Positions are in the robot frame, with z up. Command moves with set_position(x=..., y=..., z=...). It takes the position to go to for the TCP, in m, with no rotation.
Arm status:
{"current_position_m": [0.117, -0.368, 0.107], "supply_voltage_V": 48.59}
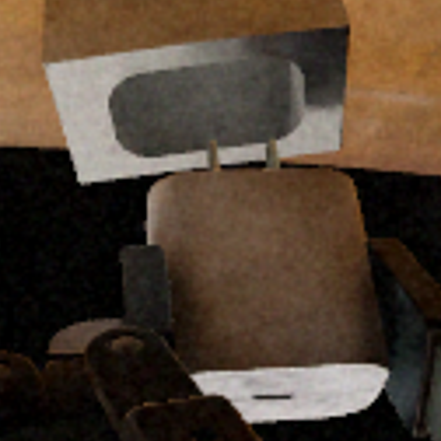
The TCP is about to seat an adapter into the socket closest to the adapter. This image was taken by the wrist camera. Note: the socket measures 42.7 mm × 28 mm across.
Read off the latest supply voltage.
48.59 V
